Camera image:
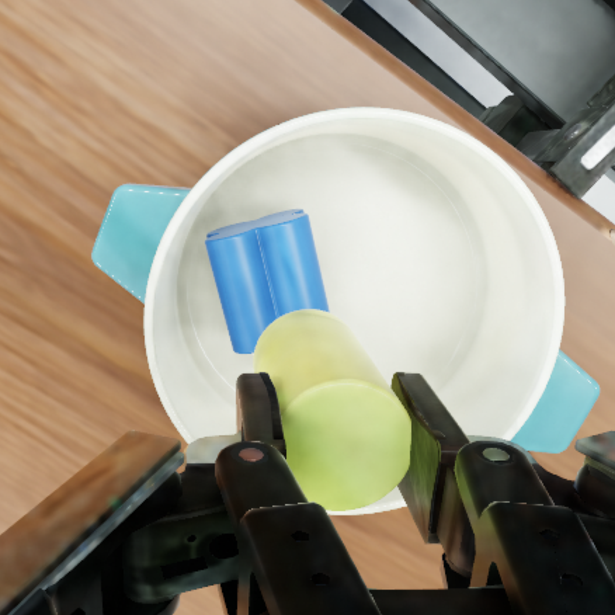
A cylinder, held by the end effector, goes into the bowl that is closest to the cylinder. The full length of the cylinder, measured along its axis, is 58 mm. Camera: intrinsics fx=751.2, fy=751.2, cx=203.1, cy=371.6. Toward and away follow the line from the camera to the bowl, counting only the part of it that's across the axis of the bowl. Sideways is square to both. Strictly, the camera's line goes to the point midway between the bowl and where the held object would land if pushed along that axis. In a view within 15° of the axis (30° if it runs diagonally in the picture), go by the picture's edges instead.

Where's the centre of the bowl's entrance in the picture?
[351, 328]
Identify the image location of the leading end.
[306, 360]
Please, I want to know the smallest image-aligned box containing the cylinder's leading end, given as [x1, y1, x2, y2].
[252, 308, 359, 409]
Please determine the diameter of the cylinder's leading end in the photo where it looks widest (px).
108 px
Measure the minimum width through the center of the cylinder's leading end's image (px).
100 px
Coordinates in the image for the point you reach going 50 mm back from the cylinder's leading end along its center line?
[336, 432]
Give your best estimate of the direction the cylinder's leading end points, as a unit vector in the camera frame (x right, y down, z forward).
[0.00, -0.33, 0.94]
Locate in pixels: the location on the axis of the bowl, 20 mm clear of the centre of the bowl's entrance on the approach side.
[362, 346]
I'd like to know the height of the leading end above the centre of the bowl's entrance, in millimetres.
17 mm
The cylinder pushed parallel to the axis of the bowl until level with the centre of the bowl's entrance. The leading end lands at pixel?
[300, 344]
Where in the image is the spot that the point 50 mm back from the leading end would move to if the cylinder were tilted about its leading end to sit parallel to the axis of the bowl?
[328, 425]
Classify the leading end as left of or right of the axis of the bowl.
left
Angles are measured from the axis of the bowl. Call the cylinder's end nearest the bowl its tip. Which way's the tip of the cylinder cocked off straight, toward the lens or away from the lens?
Toward
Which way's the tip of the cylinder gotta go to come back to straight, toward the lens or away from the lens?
Away
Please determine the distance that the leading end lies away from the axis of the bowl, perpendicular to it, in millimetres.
16 mm
